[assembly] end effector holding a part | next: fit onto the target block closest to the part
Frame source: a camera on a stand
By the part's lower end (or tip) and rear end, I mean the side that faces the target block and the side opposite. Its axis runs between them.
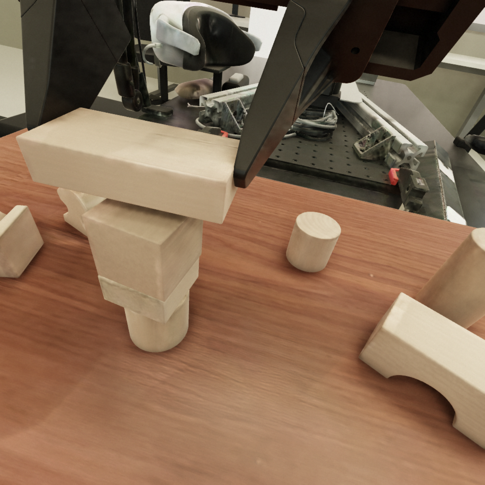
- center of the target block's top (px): (147, 206)
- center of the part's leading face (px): (146, 180)
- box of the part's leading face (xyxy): [32, 145, 242, 225]
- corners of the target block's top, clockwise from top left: (79, 215), (136, 177), (205, 198), (163, 244)
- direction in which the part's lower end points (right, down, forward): [-0.12, 0.74, 0.66]
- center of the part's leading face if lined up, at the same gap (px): (145, 184)
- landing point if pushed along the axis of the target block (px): (148, 201)

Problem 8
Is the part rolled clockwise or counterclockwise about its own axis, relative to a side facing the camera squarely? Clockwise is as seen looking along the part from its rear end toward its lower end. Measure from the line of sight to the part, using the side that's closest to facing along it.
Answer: clockwise

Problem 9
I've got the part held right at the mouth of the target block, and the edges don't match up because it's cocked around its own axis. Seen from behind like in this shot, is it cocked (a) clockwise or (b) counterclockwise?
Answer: b

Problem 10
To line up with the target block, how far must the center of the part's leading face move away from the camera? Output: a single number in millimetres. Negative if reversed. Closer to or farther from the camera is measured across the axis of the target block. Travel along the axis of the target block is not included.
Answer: -3.0

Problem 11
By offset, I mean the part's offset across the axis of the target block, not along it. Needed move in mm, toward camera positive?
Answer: 3.0 mm
